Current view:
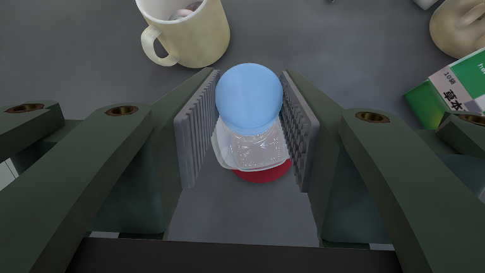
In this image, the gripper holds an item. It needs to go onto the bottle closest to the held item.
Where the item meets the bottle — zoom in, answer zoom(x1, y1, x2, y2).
zoom(180, 60, 310, 190)
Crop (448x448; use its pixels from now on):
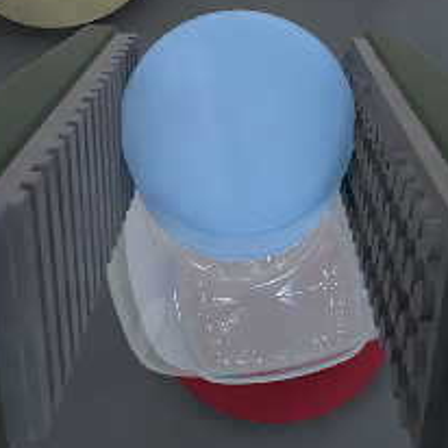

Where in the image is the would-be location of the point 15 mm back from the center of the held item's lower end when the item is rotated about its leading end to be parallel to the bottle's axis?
(229, 127)

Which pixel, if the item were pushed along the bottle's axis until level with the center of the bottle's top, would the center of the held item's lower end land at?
(243, 184)

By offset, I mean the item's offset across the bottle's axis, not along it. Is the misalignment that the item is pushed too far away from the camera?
Yes

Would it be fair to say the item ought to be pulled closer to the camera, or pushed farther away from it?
pulled

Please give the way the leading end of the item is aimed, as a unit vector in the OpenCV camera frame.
[0.03, 0.16, 0.99]

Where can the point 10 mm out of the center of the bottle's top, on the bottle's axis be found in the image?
(236, 179)

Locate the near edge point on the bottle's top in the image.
(266, 290)

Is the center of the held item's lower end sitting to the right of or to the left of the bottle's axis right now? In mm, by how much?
Right, 1.0 mm

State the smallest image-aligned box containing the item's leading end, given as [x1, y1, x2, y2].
[134, 62, 341, 262]

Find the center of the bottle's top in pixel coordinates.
(240, 194)

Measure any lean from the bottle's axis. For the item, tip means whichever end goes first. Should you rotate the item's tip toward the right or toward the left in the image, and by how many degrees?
Toward the right, 4°

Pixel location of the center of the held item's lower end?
(237, 160)
